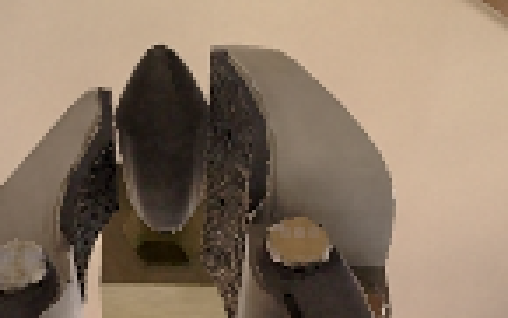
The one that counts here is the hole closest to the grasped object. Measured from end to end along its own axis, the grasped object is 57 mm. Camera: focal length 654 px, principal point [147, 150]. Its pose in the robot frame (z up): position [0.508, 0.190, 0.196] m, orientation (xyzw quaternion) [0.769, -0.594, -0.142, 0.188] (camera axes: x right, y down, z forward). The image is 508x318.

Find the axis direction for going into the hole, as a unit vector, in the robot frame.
[-0.84, -0.19, -0.51]

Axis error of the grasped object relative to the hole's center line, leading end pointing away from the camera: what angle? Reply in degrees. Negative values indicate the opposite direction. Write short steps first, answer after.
If it were straight, the grasped object would be seen about 25° from end-on
It's seen about 34° from end-on
Its back end leans 34 - 25 = 9° further from the camera, so its leading end points nearer to the camera
=> -9

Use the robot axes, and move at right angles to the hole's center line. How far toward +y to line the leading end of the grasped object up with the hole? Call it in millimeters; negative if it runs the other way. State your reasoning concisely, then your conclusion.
Move to the right ≈ -0.1 mm, along [0.15, -0.98, 0.11]
Move further from the camera ≈ 0.5 mm, along [0.53, -0.01, -0.85]
y: -0.1 × -0.98 + 0.5 × -0.01 = 0.1 mm
=> 0.1

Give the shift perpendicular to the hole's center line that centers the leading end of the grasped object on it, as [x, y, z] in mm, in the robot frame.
[0.3, 0.1, -0.5]

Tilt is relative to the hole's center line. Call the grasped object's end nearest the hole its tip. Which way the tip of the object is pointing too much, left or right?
It points too much to the right.

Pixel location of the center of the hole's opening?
[165, 228]

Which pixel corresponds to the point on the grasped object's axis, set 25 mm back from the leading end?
[163, 161]

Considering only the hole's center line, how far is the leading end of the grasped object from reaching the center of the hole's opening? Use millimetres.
2.7 mm

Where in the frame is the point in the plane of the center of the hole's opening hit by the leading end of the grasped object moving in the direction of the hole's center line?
[165, 230]

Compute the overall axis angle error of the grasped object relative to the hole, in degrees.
10
